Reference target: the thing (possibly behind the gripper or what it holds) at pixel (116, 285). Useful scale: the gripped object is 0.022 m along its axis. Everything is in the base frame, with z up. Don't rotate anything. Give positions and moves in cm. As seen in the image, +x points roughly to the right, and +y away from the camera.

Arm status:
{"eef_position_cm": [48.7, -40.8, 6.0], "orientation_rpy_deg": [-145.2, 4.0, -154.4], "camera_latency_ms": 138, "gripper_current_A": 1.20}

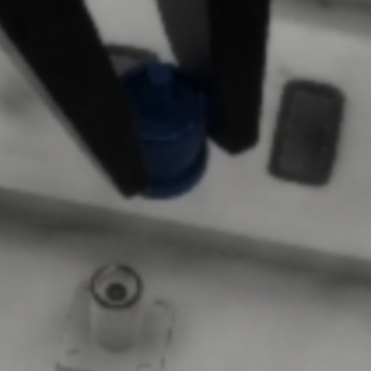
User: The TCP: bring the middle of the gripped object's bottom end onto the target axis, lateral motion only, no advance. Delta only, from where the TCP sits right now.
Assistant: [-0.6, -0.4, 0.0]
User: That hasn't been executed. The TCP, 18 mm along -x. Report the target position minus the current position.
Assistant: [-1.8, 0.0, 0.0]
